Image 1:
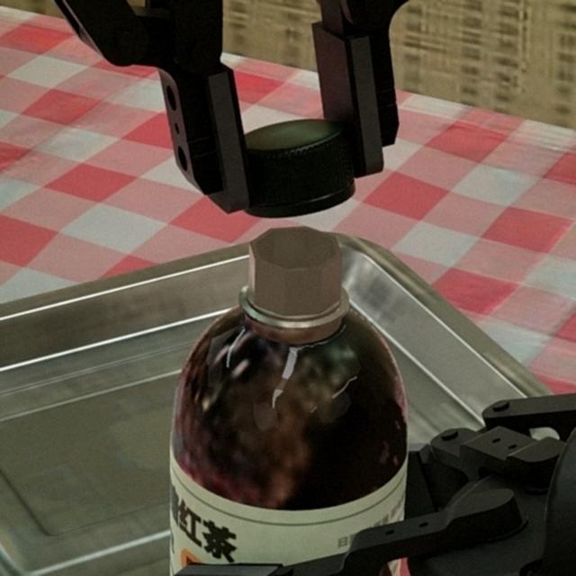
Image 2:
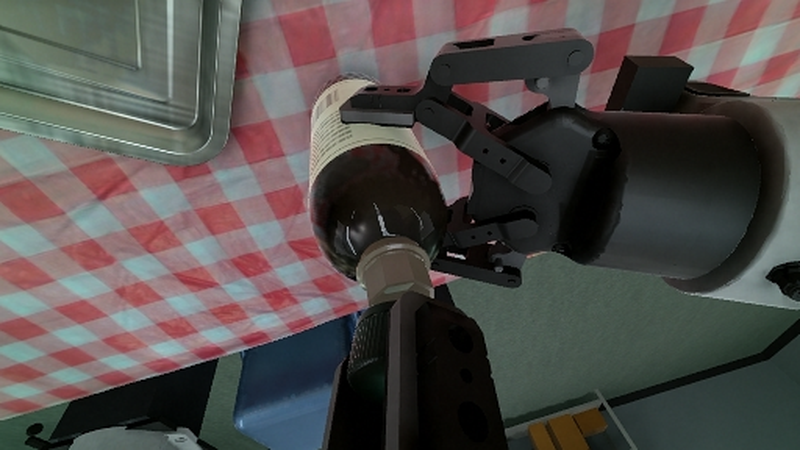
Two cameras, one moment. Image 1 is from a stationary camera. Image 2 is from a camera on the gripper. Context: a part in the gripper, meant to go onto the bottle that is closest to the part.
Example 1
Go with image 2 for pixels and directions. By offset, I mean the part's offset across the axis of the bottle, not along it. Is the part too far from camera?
No
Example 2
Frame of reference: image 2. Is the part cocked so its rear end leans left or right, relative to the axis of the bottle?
Left
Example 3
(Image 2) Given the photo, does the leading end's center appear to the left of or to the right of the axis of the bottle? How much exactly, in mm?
1.4 mm left
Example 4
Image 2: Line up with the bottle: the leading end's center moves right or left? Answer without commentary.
Right
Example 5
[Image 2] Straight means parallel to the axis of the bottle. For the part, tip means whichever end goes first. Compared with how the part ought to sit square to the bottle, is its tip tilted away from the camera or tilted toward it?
Away from the camera
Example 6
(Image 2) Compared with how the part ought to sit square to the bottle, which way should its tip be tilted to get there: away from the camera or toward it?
Toward it
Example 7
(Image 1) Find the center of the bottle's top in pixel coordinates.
(295, 248)
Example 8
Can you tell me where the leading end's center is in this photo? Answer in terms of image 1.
(298, 199)
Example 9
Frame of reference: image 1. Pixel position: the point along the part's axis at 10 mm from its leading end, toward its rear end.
(292, 162)
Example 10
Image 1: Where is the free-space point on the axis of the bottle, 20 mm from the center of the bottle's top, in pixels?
(297, 179)
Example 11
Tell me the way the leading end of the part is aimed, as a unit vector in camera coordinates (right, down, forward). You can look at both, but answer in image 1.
[0.16, 0.93, 0.33]
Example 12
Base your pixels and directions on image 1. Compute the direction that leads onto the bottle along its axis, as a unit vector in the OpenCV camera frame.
[-0.02, 0.86, 0.51]
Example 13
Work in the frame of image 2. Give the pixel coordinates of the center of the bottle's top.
(402, 303)
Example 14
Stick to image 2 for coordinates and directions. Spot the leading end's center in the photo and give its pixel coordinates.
(404, 330)
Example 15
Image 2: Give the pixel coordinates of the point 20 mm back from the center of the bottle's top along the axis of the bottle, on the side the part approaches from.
(415, 357)
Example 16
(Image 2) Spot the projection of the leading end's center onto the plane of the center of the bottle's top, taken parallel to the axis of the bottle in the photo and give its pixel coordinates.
(396, 298)
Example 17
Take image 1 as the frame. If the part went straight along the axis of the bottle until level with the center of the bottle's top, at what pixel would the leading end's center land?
(297, 241)
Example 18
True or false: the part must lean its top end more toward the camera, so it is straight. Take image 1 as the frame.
True
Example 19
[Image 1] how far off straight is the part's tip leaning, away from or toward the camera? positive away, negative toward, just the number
-11°
